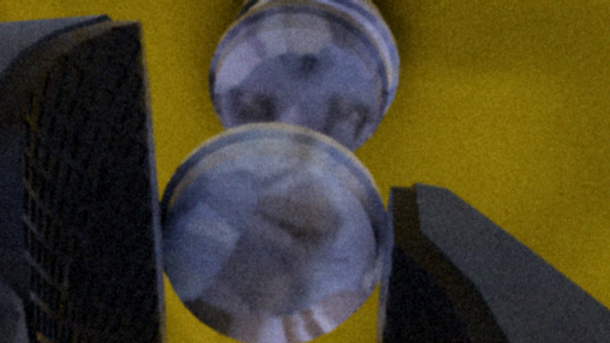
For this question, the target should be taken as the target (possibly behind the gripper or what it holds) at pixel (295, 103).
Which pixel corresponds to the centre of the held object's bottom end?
(273, 229)
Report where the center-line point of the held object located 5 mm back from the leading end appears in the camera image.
(269, 248)
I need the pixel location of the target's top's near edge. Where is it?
(309, 27)
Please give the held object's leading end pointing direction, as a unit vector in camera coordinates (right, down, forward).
[0.06, -0.40, 0.92]
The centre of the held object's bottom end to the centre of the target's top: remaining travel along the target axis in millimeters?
28.1 mm
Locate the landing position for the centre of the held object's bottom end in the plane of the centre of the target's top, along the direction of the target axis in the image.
(297, 103)
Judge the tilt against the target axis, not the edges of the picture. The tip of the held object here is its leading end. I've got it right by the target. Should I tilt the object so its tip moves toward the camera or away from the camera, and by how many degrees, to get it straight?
Tip toward the camera, 14°
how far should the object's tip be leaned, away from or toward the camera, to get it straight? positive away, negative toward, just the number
-14°
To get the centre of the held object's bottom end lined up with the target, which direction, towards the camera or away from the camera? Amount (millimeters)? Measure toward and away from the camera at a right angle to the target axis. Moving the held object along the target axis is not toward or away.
0.0 mm
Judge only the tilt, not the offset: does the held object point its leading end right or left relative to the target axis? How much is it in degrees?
0°
